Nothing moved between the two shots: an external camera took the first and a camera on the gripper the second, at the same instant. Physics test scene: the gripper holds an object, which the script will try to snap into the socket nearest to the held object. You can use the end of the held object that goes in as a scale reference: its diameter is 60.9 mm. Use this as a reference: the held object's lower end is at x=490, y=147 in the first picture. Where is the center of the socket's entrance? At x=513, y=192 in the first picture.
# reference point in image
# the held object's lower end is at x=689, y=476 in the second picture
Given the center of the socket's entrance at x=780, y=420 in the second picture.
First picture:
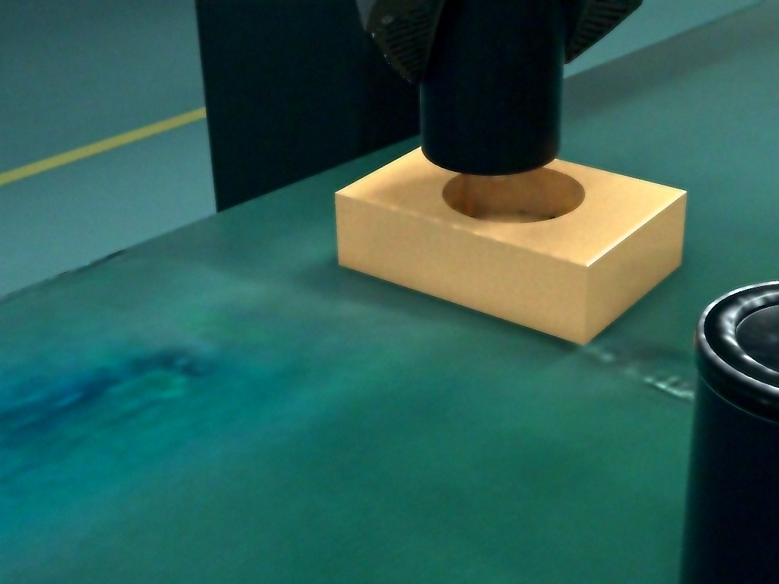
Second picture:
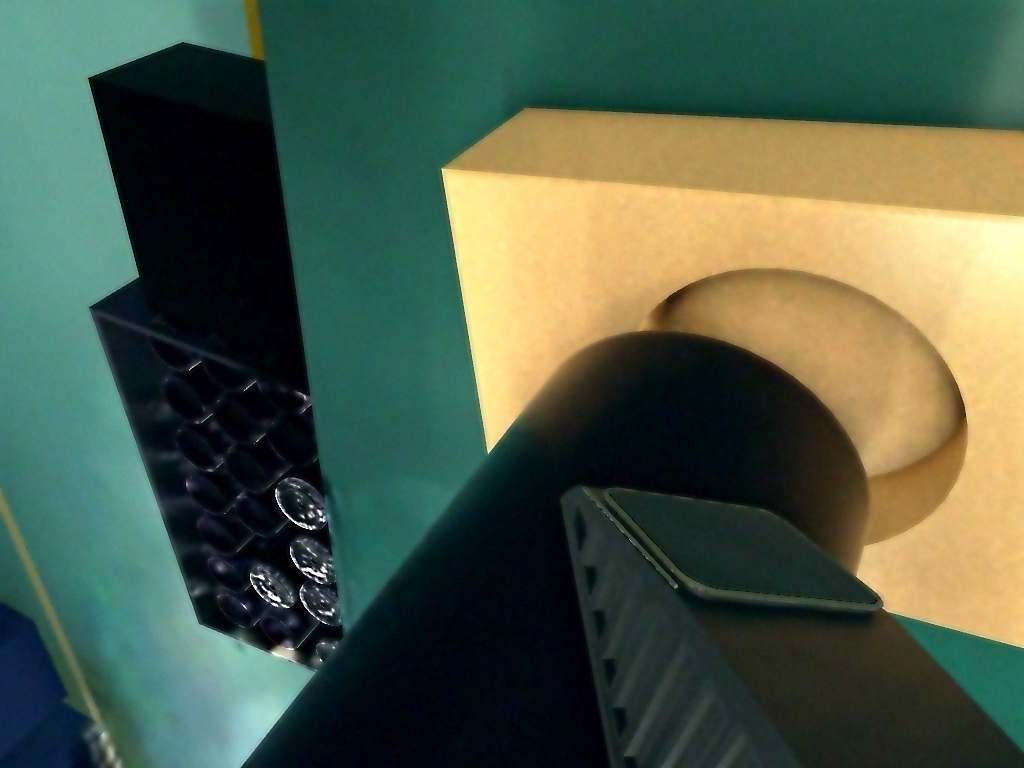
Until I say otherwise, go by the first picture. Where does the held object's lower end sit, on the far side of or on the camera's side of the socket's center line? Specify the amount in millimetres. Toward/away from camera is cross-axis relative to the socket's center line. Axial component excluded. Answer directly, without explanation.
4.7 mm to the far side

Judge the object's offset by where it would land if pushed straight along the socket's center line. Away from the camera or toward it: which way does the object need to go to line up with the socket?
toward

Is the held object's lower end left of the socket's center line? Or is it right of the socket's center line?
Left

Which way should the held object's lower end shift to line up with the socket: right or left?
Right

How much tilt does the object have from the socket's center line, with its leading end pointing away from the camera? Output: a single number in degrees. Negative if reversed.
+0.5

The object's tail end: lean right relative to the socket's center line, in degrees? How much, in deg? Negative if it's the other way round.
0.0
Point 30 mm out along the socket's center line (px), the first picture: x=514, y=128
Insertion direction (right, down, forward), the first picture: [0.03, 0.88, 0.48]
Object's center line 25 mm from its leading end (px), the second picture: x=639, y=574
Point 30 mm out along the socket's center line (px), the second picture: x=733, y=524
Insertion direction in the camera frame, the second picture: [0.46, -0.54, 0.71]
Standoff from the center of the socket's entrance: 19.2 mm
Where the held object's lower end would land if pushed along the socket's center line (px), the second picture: x=722, y=415
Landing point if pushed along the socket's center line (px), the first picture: x=490, y=188

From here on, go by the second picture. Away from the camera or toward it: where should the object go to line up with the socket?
Toward it

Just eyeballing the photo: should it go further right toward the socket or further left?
It should go further right.
